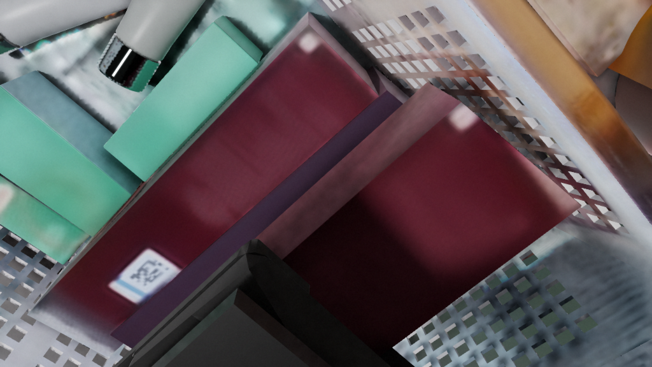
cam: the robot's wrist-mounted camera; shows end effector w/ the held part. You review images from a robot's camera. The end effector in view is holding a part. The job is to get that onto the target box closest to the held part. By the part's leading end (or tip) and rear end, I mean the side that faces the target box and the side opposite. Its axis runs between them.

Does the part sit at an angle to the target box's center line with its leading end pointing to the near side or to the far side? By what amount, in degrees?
Far side, 7 degrees
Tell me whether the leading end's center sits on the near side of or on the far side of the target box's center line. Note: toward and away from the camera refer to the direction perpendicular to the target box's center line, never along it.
Near side
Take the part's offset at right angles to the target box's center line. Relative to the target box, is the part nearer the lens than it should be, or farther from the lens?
Nearer
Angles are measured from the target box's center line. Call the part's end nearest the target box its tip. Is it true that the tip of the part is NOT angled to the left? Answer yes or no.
yes
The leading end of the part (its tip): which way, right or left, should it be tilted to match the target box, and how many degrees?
Left, 3°
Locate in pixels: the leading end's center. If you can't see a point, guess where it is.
(303, 270)
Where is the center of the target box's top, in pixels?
(275, 254)
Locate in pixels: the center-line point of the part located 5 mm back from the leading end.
(302, 275)
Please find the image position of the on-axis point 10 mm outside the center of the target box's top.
(274, 265)
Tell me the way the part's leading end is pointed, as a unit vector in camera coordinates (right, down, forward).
[0.00, -0.32, 0.95]
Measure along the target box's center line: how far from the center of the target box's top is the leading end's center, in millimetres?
25.5 mm
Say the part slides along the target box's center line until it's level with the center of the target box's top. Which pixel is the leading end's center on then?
(303, 241)
